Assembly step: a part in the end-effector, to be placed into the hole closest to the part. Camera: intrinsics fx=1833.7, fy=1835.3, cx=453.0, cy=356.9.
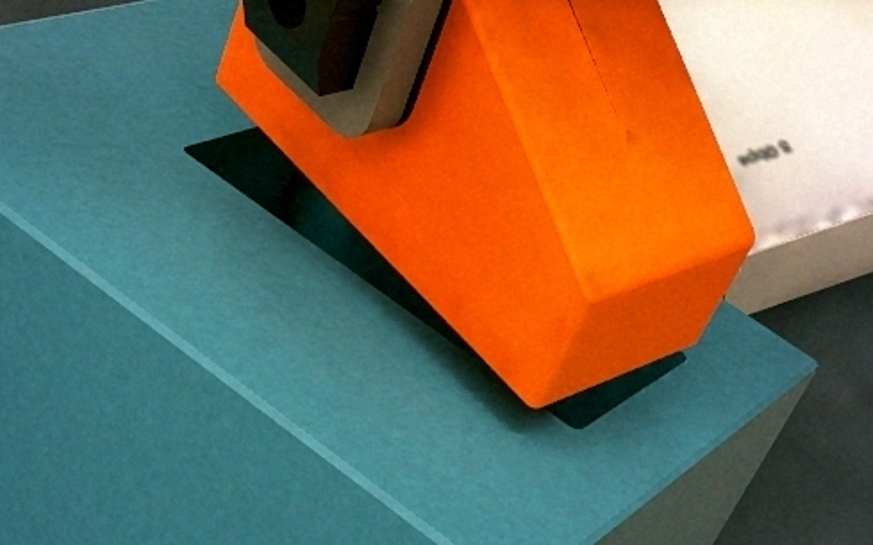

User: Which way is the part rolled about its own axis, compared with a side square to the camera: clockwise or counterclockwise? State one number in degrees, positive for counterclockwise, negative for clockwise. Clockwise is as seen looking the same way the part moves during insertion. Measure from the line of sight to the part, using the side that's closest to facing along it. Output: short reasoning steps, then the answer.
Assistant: Across its leading end, its midline runs from [302, 60] to [619, 378]
Square to the camera, that would run from [221, 107] to [680, 312]
So it's rolled about 34° clockwise
So: -34
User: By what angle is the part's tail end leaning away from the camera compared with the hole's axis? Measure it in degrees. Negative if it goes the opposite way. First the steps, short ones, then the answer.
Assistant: If it were straight, the part would be seen about 65° from end-on
It's seen about 55° from end-on
Its tail end leans 65 - 55 = 10° toward the camera, so its leading end points away from the camera
So: -10
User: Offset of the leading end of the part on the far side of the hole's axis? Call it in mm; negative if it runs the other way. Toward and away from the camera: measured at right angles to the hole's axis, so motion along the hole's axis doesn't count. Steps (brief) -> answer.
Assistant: Leading end at [452, 210], hole at [438, 254]
Gap along the axis ≈ 10.1 mm
Pushed straight in, it lands at [423, 274]
Its miss has a component of 24.2 px toward the camera
Scale that way ≈ 3.49 px/mm
Offset = 24.2 / 3.49 = 6.9 mm
So: -6.9
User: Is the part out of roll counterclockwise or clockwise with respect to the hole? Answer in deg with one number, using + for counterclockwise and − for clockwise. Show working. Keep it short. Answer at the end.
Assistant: Across its leading end, its midline runs from [302, 60] to [619, 378]
Matched to the hole, that would run from [269, 70] to [648, 361]
So it's rolled about 11° clockwise
So: -11
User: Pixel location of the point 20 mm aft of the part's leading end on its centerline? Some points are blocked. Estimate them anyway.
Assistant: [507, 85]
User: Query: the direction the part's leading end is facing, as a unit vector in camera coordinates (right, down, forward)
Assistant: [-0.33, 0.70, 0.63]
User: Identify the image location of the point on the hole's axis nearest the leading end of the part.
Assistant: [466, 191]
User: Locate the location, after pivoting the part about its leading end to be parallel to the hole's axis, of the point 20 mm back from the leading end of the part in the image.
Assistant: [512, 74]
